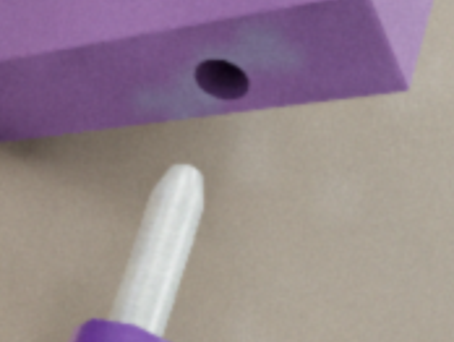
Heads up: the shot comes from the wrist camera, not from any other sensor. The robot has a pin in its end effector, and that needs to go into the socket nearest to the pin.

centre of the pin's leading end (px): (186, 172)
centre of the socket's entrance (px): (221, 80)
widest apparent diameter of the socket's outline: 57 px
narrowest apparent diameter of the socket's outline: 38 px
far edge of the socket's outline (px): (215, 97)
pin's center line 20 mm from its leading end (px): (156, 264)
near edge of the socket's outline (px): (228, 61)
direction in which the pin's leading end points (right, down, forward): [0.30, -0.89, 0.34]
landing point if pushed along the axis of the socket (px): (218, 86)
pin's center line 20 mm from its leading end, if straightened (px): (153, 260)
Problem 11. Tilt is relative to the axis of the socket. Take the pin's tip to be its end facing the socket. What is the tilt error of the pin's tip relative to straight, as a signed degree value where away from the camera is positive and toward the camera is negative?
-4°
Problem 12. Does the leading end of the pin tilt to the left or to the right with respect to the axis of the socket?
left
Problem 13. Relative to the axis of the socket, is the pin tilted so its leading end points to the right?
no
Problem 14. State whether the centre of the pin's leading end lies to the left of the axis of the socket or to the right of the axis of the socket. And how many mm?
0.1 mm left
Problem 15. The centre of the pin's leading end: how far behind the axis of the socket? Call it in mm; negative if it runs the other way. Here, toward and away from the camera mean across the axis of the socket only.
2.0
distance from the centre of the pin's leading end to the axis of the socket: 2.1 mm
